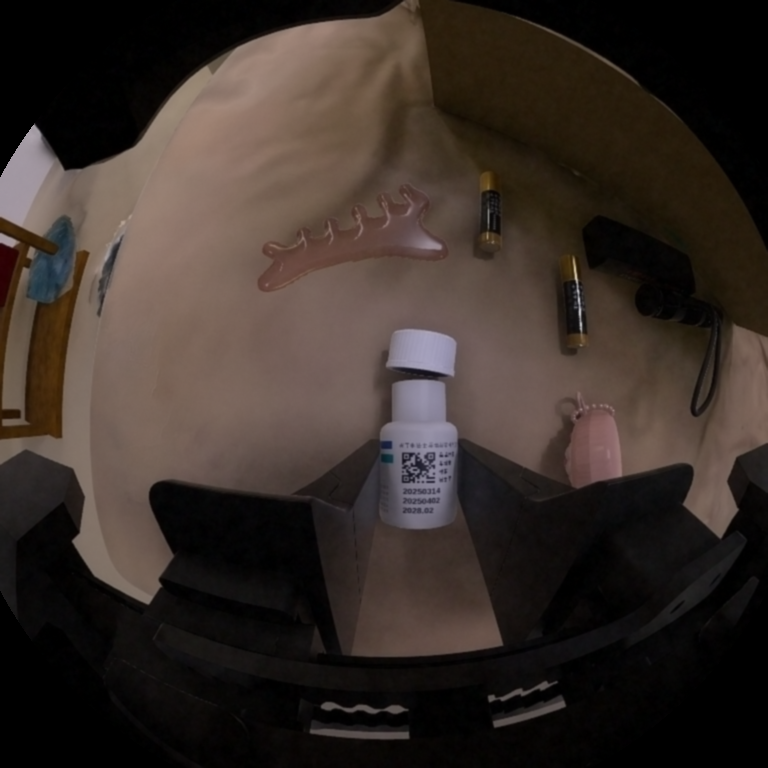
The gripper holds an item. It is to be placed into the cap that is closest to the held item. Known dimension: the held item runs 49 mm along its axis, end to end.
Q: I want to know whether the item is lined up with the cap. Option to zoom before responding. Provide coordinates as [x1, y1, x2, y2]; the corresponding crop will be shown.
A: [270, 330, 520, 580]
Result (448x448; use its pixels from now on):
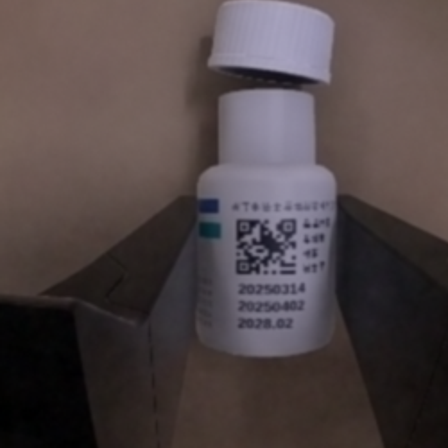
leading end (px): x=266, y=98
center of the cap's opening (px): x=268, y=76
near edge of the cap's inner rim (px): x=269, y=70
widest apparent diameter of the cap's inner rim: 105 px
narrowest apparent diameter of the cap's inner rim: 10 px
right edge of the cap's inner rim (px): x=320, y=83
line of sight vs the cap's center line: 85°
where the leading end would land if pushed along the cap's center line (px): x=269, y=76

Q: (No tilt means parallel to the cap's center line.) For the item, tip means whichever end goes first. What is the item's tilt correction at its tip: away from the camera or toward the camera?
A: The tip needs 8° toward the camera.

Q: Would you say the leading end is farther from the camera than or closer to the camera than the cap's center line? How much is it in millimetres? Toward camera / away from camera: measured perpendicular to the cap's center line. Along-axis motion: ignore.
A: Unclear from this view: probably between 8.0 mm closer and 8.0 mm farther. I'd look again from closer, or from another side.

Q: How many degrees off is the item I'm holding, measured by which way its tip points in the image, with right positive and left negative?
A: -9°

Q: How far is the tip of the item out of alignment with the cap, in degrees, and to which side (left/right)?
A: 9 degrees, left
